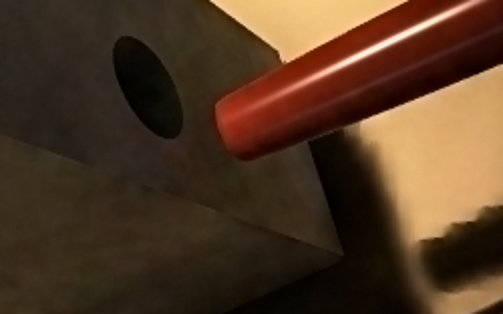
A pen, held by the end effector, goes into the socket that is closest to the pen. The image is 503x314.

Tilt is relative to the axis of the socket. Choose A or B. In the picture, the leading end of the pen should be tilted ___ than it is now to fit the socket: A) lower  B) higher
A
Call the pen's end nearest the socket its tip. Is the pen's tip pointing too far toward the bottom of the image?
No
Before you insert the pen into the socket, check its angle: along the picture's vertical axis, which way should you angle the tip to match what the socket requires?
Down
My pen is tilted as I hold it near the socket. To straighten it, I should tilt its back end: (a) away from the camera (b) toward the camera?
b
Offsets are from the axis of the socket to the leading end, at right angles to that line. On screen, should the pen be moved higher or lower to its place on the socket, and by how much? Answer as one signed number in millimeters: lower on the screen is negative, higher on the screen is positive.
+9 mm
